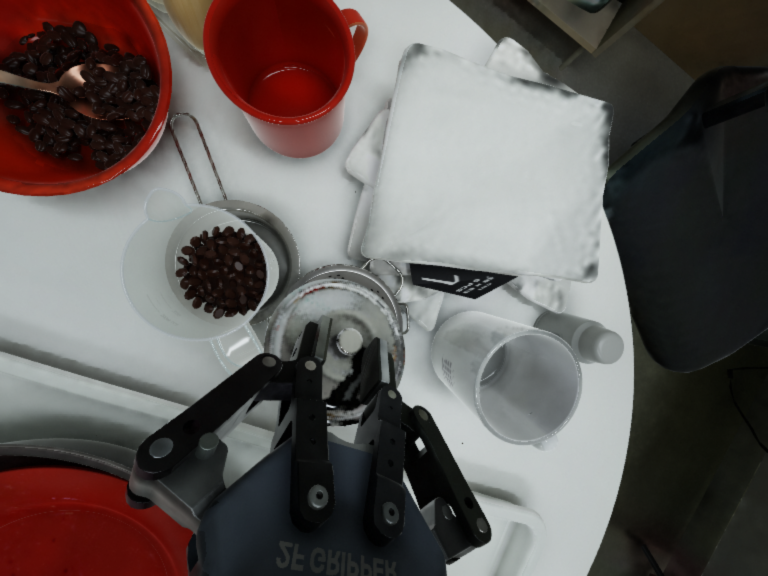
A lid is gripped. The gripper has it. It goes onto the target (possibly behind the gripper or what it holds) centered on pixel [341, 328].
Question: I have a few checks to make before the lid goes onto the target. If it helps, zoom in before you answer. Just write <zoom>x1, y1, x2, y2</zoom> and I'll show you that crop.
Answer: <zoom>220, 230, 460, 470</zoom>
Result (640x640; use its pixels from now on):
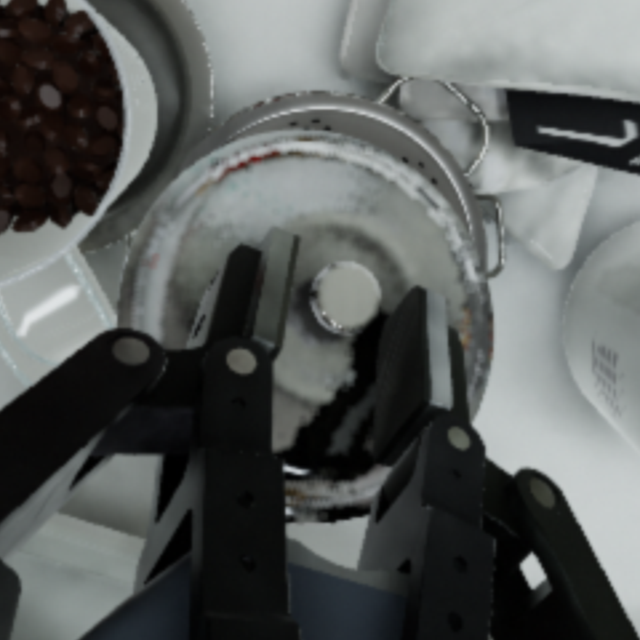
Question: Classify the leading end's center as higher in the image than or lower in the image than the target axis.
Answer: Lower
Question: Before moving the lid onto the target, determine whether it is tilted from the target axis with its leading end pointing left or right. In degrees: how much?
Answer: 18° left
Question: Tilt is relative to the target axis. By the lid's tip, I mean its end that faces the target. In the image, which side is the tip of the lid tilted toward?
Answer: Left
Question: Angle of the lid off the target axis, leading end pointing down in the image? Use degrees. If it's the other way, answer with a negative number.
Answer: 24
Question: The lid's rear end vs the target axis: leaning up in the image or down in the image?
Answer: Up
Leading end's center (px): (323, 311)
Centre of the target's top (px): (323, 261)
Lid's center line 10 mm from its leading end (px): (337, 303)
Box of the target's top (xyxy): [147, 92, 487, 426]
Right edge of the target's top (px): (489, 256)
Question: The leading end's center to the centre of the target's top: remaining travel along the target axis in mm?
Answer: Hard to tell when looking along the axis: probably 21 to 47 mm. A look from the side would help.
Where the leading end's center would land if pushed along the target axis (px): (320, 277)
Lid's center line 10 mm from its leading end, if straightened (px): (324, 321)
